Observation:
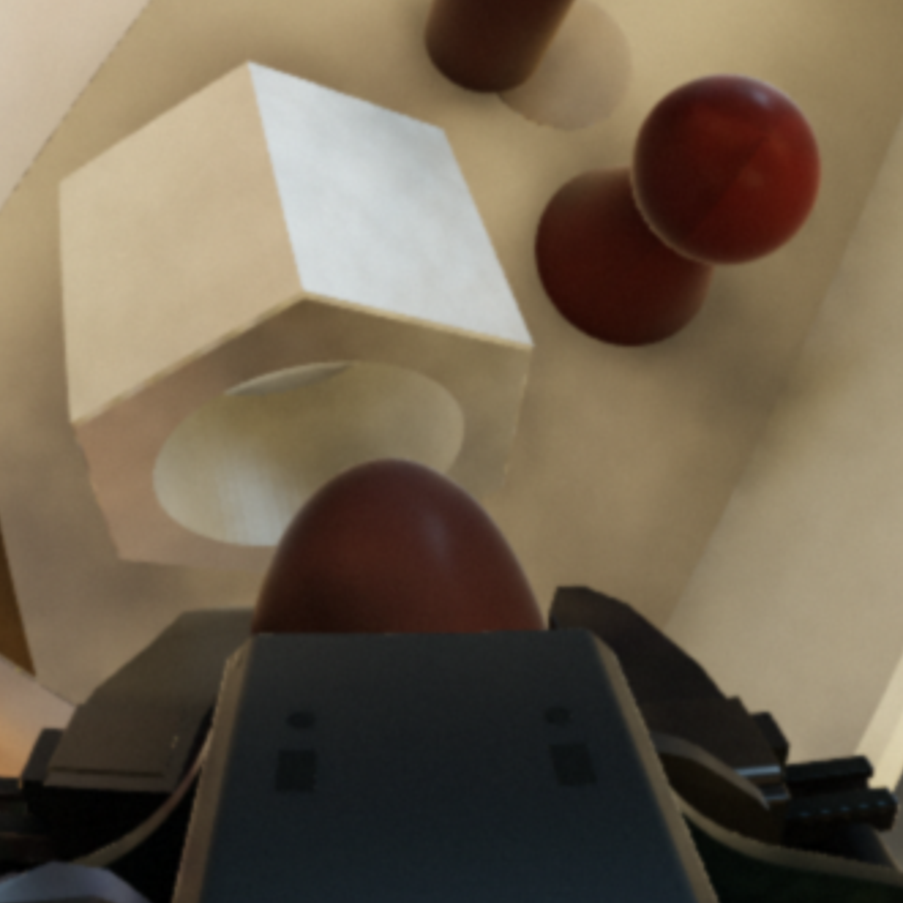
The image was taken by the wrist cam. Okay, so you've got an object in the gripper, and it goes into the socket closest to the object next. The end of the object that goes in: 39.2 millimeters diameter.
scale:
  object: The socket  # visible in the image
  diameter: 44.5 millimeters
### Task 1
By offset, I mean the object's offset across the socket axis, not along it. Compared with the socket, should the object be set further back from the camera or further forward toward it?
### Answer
Further back

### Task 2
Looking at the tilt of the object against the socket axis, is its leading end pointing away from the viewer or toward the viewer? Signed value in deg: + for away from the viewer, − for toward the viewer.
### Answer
-16.5

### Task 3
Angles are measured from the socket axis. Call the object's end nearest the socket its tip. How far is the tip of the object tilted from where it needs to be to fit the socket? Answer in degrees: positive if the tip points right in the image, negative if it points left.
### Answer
+10.5°
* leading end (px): (381, 461)
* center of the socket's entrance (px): (311, 463)
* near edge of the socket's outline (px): (282, 370)
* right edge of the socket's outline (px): (463, 423)
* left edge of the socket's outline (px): (159, 502)
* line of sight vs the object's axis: 74.3°
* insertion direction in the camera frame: [-0.28, -0.75, 0.60]
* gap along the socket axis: 7 mm
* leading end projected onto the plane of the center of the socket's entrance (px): (369, 419)
